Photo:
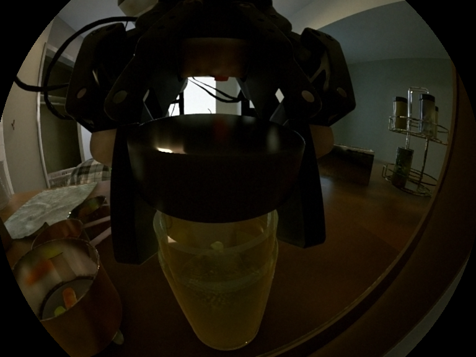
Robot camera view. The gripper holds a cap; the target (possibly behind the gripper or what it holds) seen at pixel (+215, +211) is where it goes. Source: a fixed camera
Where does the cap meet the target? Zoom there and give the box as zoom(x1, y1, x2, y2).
zoom(90, 80, 330, 320)
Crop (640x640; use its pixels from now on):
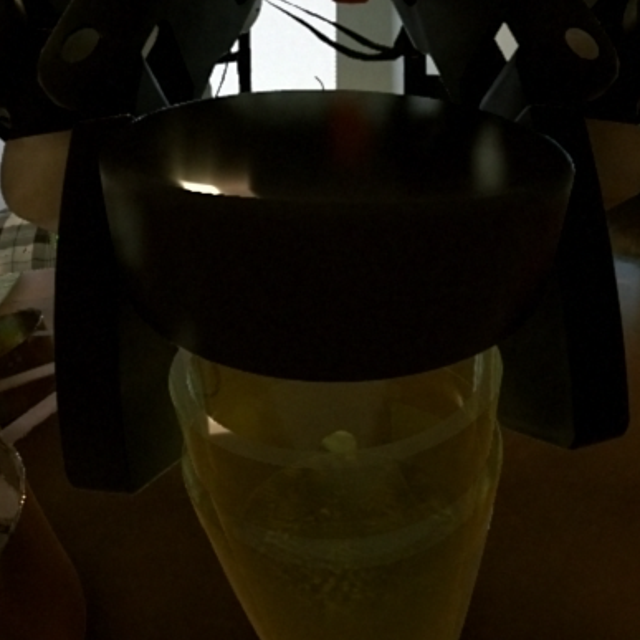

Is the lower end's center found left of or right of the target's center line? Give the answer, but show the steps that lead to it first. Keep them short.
Lower end at (334,232), target at (333,350)
Gap along the axis ≈ 14.0 mm
Pushed straight on, it lands at (339,349)
Its miss has a component of 6.1 px right
Scale that way ≈ 8.6 px/mm
Offset = 6.1 / 8.6 = 0.7 mm
Answer: right

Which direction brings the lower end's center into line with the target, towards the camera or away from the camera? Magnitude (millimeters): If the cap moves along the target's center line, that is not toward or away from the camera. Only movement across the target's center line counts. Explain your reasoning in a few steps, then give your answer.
Lower end at (334,232), target at (333,350)
Gap along the axis ≈ 14.0 mm
Pushed straight on, it lands at (339,349)
Its miss has a component of 0.6 px away from the camera
Scale that way ≈ 4.3 px/mm
Offset = 0.6 / 4.3 = 0.1 mm
Answer: towards, 0.1 mm

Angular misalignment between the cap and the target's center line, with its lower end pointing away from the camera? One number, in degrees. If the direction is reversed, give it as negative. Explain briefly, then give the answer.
If it were straight, the cap would be seen about 75° from end-on
It's seen about 64° from end-on
Its top leans 75 - 64 = 11° towards the camera, so its lower end points away from the camera
Answer: 11

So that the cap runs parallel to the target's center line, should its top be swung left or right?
left
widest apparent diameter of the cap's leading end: 425 px
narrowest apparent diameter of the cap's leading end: 217 px
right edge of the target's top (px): (493,338)
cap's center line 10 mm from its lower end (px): (337,139)
